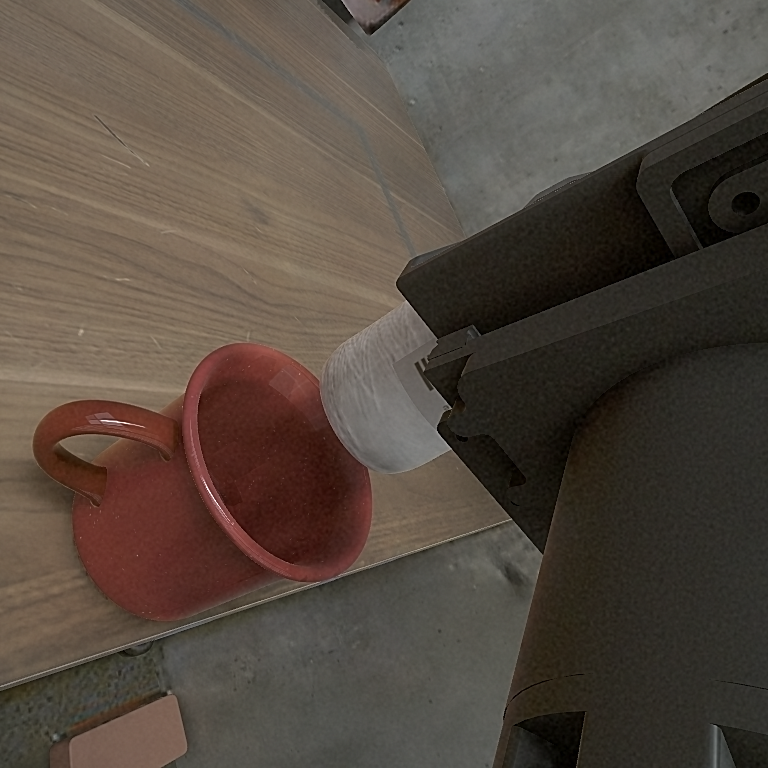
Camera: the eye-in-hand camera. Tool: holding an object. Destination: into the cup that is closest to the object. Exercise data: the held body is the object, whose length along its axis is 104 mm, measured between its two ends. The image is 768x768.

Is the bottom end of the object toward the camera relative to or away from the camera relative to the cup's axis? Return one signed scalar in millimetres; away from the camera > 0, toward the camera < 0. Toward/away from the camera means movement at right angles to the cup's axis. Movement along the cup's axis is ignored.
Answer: 0.6
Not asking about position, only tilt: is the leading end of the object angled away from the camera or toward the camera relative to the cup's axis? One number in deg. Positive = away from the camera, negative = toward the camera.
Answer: -4
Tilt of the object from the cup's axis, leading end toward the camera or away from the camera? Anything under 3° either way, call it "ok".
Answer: toward
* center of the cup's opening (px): (293, 452)
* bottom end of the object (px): (355, 418)
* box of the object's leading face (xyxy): [316, 367, 391, 473]
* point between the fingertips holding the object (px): (596, 254)
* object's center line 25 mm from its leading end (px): (413, 385)
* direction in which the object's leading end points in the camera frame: [-0.79, 0.48, 0.39]
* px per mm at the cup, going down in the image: 2.7
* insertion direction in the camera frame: [-0.78, 0.44, 0.45]
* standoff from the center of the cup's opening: 30.0 mm
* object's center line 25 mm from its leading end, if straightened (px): (412, 387)
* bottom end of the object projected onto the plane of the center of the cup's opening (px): (294, 452)
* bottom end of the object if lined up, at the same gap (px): (354, 419)
